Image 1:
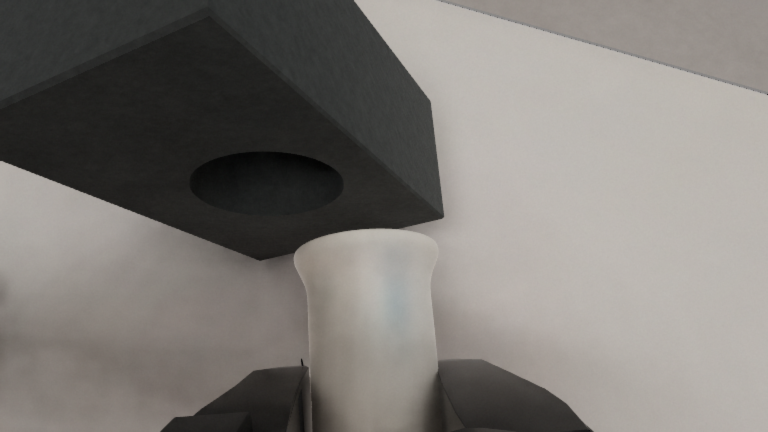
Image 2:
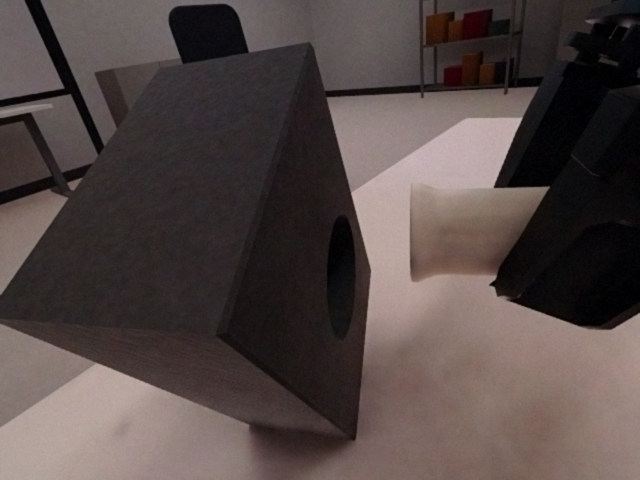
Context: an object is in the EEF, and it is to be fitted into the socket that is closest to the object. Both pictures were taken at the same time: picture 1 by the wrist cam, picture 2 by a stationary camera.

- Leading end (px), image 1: [366, 251]
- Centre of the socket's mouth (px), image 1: [268, 187]
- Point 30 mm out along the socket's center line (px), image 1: [268, 323]
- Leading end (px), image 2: [411, 232]
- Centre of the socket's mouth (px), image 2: [343, 276]
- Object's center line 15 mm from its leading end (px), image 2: [465, 232]
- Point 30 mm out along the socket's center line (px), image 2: [464, 279]
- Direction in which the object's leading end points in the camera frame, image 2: [-0.96, -0.01, 0.27]
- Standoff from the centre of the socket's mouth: 16.8 mm
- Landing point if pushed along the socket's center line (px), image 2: [355, 233]
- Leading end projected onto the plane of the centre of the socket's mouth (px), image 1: [361, 177]
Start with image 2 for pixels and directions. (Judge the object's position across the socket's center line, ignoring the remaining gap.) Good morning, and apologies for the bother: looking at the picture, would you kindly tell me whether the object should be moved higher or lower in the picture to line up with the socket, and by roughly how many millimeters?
Lower, by 12.5 mm
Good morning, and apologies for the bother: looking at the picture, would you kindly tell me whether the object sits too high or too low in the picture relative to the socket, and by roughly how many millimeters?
Too high, by 12.5 mm
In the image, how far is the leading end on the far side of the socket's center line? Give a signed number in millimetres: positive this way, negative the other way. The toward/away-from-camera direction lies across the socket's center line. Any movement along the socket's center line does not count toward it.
16.4
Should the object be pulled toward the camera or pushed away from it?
pulled
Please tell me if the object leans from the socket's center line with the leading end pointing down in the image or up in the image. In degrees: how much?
1 deg up
